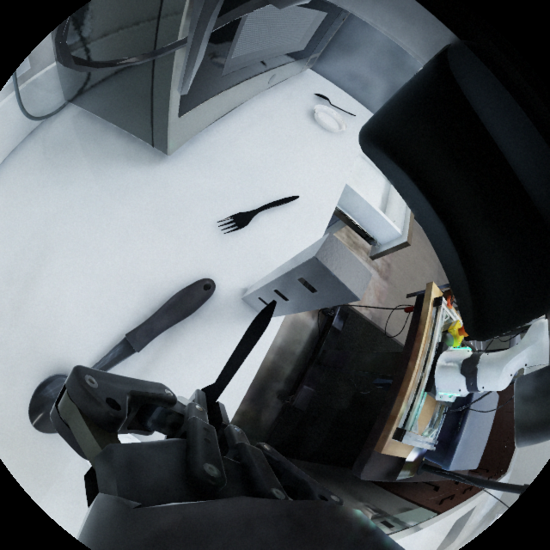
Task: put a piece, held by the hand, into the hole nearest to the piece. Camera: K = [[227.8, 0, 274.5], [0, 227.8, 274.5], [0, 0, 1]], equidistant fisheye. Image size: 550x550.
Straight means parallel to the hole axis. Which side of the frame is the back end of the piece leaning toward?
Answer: Right

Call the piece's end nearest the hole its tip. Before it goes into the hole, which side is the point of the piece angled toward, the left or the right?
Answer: It's angled toward the left.

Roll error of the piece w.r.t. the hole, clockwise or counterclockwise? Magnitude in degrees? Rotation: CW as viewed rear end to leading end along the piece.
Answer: Can't tell exactly from this view: somewhere between 7° clockwise and 35° counterclockwise. A closer look or another angle would help.

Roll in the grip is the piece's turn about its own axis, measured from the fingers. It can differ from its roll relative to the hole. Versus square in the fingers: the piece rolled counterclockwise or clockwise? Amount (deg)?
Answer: Can't tell exactly from this view: somewhere between 23° clockwise and 19° counterclockwise. I'd look again from closer, or from another side.

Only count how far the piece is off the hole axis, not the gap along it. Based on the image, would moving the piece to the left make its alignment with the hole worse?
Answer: Yes

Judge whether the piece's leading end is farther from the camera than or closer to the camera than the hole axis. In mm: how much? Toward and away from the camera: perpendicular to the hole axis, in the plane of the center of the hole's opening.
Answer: Unclear from this view: probably between 2.0 mm closer and 9.0 mm farther. I'd look again from closer, or from another side.

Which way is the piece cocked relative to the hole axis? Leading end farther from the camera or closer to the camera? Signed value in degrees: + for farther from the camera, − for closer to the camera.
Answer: 12

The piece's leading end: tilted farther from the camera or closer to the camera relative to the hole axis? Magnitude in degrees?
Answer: farther, 12°
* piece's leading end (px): [274, 301]
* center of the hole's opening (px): [281, 295]
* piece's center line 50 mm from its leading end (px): [246, 346]
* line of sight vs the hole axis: 69°
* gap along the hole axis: 5.1 mm
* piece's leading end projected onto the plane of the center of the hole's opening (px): [278, 296]
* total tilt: 12°
